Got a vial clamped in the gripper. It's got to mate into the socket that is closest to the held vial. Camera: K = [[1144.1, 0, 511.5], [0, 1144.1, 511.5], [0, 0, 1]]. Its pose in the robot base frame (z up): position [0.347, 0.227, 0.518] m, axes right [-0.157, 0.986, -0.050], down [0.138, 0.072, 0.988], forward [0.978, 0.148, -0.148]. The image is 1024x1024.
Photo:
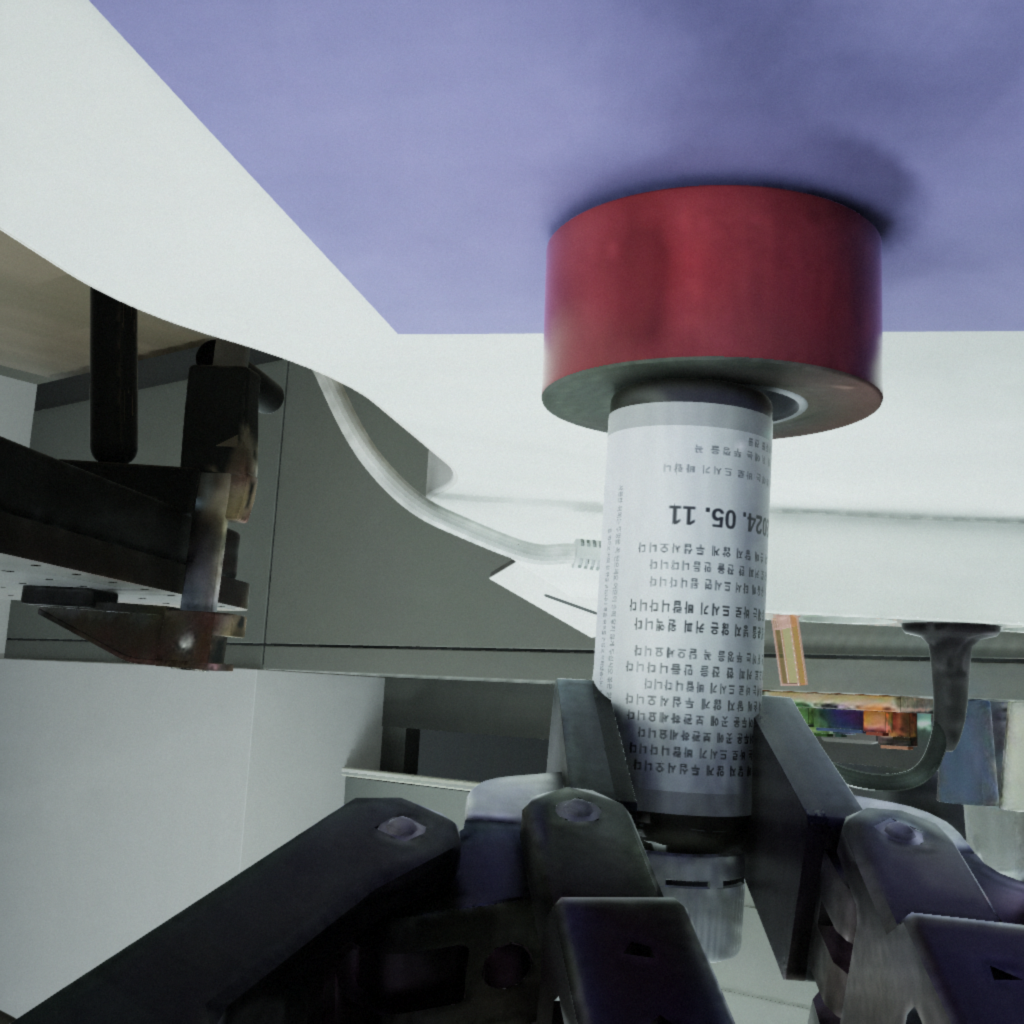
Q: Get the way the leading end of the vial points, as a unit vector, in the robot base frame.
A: [-0.02, 0.02, -1.00]
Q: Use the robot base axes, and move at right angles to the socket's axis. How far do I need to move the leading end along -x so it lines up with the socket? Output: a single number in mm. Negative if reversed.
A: -7.9
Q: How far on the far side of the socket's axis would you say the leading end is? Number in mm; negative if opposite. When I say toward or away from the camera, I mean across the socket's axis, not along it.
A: -9.2
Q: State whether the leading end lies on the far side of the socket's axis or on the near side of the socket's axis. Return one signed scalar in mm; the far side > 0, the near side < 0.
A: -9.2
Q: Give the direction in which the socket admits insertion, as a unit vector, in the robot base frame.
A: [0.00, 0.00, -1.00]
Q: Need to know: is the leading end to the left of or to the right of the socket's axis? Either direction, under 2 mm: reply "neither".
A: Left
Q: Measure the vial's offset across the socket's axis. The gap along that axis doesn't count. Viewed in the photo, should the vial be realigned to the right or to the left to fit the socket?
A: Right
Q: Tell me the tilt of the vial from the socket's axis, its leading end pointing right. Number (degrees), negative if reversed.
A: 1
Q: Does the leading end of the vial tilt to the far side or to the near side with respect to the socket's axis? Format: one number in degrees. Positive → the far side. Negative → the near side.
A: -1
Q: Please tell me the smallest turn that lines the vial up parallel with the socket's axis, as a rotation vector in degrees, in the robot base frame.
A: [-1, -1, 0]
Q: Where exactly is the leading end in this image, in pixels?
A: (691, 395)
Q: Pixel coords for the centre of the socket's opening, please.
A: (708, 407)
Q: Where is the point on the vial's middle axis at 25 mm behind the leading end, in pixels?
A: (682, 564)
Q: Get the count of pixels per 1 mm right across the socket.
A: 6.5
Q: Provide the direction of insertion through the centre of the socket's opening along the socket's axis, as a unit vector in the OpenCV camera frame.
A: [0.05, -0.99, 0.15]
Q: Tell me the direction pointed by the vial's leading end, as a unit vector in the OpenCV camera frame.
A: [0.07, -0.99, 0.13]
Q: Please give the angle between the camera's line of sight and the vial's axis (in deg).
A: 76
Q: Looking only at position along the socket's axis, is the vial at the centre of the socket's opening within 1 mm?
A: Yes
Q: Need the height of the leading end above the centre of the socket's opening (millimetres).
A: 0.5
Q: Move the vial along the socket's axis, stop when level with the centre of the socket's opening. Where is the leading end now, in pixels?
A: (691, 392)
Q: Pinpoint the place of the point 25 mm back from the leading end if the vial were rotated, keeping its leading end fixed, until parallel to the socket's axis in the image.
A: (686, 564)
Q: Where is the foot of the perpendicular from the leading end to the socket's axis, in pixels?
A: (708, 410)
